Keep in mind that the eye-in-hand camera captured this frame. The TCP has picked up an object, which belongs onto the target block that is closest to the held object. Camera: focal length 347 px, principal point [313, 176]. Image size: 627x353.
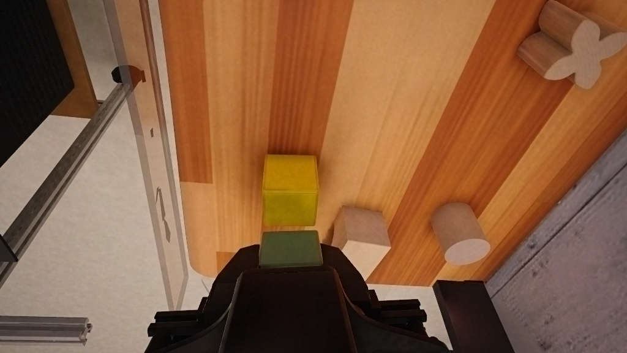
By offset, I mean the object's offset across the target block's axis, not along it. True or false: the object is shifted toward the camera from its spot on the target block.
False
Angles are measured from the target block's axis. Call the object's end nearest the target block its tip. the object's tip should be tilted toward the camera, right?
yes
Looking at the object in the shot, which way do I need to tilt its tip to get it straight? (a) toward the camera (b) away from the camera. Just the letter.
a
